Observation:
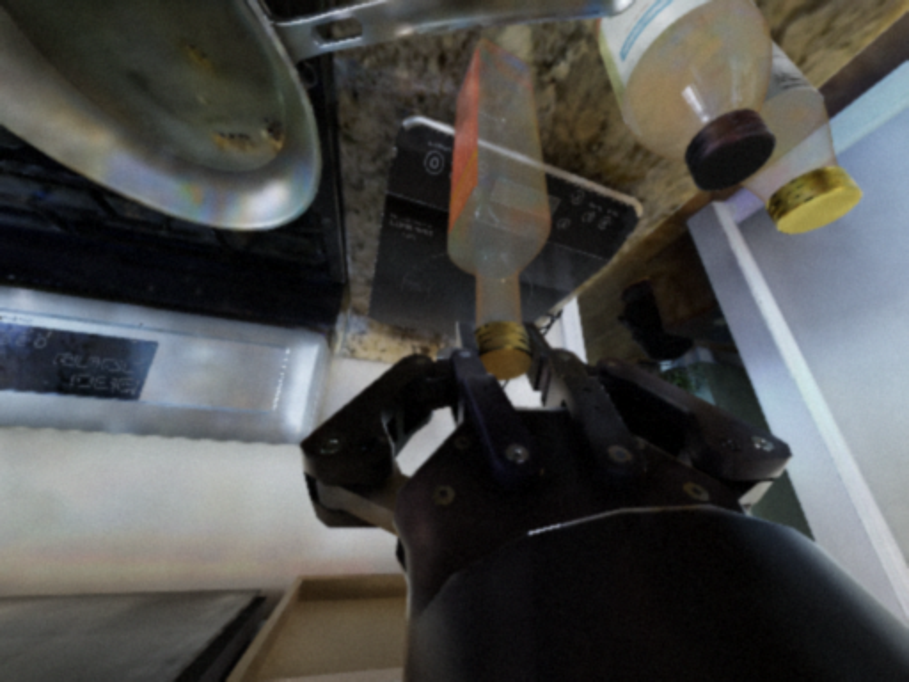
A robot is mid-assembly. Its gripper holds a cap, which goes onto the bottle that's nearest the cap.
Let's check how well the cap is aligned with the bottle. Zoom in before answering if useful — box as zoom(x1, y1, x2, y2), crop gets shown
zoom(430, 250, 610, 430)
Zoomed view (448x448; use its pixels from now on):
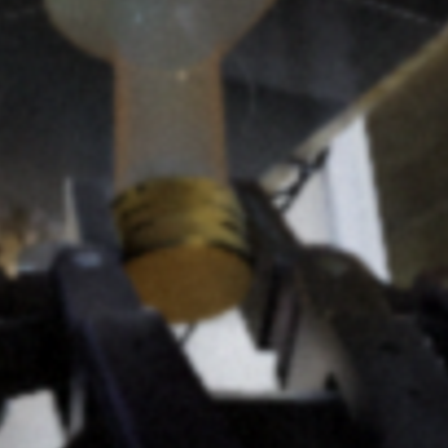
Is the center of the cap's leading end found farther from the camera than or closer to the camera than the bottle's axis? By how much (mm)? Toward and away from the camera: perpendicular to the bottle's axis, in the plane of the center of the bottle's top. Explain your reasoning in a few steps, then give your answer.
Leading end at (169, 223), bottle at (170, 200)
Gap along the axis ≈ 6.4 mm
Pushed straight on, it lands at (169, 196)
Its miss has a component of 3.8 px closer to the camera
Scale that way ≈ 2.14 px/mm
Offset = 3.8 / 2.14 = 1.8 mm
=> 1.8 mm closer
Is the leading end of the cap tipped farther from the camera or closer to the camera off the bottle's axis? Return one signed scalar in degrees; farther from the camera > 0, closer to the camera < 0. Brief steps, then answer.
If it were straight, the cap would be seen about 64° from end-on
It's seen about 52° from end-on
Its rear end leans 64 - 52 = 12° closer to the camera, so its leading end points farther from the camera
=> 12
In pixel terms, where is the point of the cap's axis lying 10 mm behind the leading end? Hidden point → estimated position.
(175, 262)
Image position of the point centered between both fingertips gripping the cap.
(158, 218)
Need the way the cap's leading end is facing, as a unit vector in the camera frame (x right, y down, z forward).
[-0.03, -0.78, 0.62]
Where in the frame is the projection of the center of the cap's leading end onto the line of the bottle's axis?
(171, 227)
